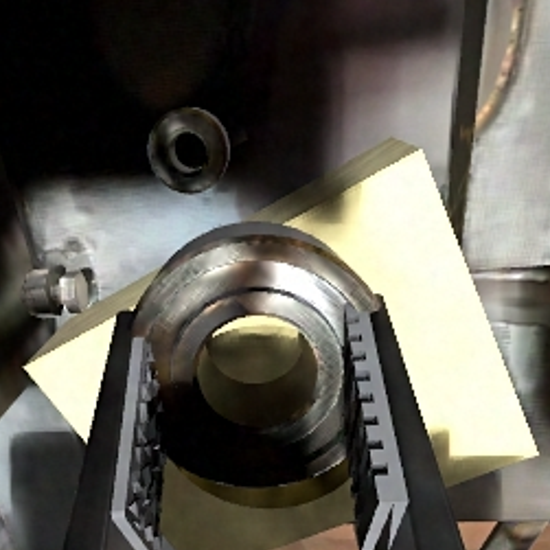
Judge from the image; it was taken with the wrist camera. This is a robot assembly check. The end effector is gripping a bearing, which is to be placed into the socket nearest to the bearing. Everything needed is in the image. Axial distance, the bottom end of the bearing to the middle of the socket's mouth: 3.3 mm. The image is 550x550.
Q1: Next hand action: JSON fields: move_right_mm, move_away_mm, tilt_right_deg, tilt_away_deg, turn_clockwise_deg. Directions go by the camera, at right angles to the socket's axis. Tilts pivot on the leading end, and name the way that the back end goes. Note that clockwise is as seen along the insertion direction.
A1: {"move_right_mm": 3.9, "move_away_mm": 25.1, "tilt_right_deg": -4, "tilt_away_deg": 6, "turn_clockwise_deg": 0}
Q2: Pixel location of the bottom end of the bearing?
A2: (254, 337)
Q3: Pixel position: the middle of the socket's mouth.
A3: (265, 425)
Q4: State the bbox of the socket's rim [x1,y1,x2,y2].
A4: [157, 325, 376, 508]
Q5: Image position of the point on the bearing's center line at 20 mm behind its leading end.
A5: (257, 371)
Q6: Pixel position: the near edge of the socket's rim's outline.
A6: (273, 325)
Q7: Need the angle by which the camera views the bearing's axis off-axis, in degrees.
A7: 18.3 degrees
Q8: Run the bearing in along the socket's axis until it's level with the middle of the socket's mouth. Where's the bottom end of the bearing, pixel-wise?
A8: (255, 332)
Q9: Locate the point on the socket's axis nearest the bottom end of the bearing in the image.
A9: (265, 433)
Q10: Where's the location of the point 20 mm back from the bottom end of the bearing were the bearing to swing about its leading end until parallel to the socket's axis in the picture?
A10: (250, 381)
